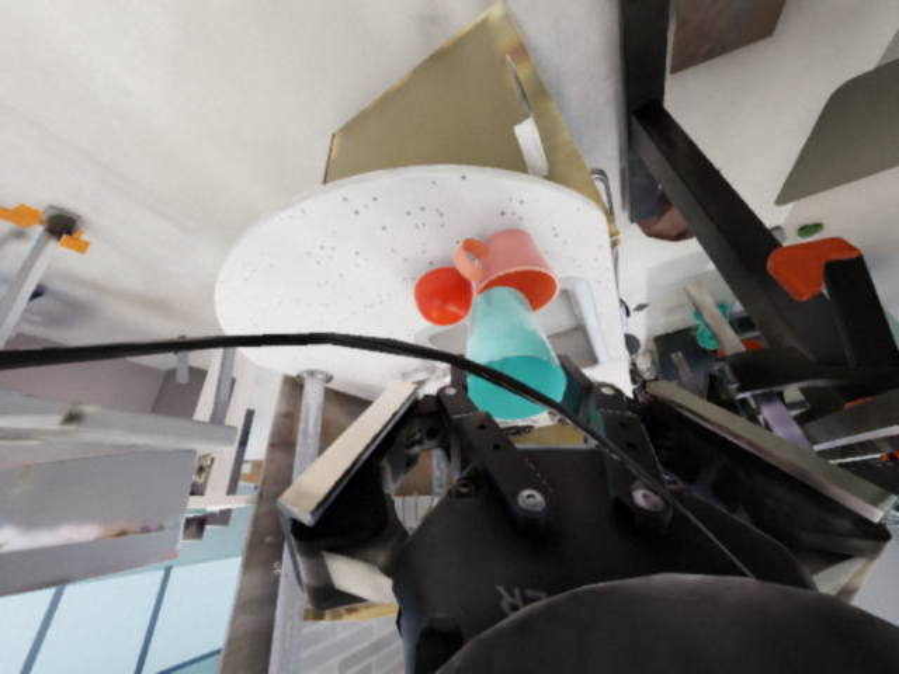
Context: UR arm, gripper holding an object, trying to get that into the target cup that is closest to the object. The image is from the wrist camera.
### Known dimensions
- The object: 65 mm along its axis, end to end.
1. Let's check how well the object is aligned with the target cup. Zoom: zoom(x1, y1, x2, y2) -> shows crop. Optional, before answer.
zoom(400, 230, 610, 440)
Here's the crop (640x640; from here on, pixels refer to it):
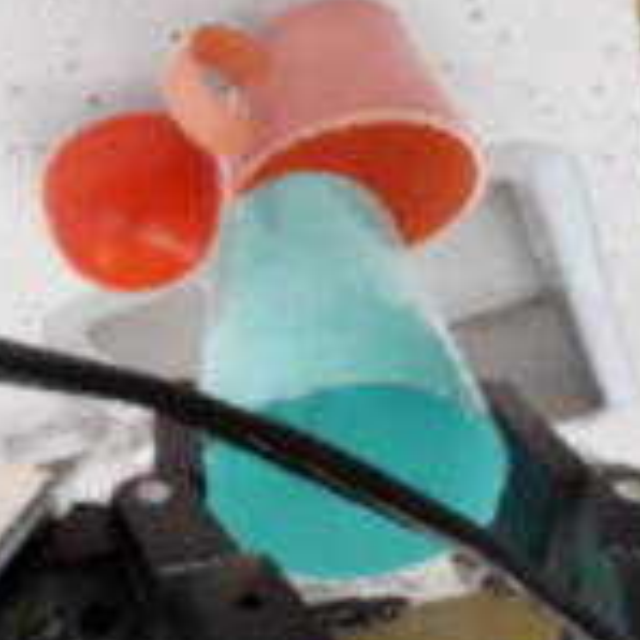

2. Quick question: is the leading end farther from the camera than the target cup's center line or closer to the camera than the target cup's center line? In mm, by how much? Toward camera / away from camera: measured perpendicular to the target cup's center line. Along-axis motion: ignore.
11 mm closer

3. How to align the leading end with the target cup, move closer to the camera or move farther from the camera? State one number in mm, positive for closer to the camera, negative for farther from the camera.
-11

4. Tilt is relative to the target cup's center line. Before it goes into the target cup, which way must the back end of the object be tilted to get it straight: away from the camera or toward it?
The back end must be tilted 21° away from the camera.

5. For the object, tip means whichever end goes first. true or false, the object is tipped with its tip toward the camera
false

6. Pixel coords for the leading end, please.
(302, 246)

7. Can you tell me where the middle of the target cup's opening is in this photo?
(353, 204)

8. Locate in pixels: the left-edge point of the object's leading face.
(216, 265)

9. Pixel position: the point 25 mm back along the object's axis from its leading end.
(317, 324)

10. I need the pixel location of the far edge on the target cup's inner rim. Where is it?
(363, 265)

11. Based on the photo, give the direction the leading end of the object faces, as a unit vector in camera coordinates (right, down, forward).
[0.02, -0.65, 0.76]

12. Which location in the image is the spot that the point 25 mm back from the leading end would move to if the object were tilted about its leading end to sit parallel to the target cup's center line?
(322, 352)

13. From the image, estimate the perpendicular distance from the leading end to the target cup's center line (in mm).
16
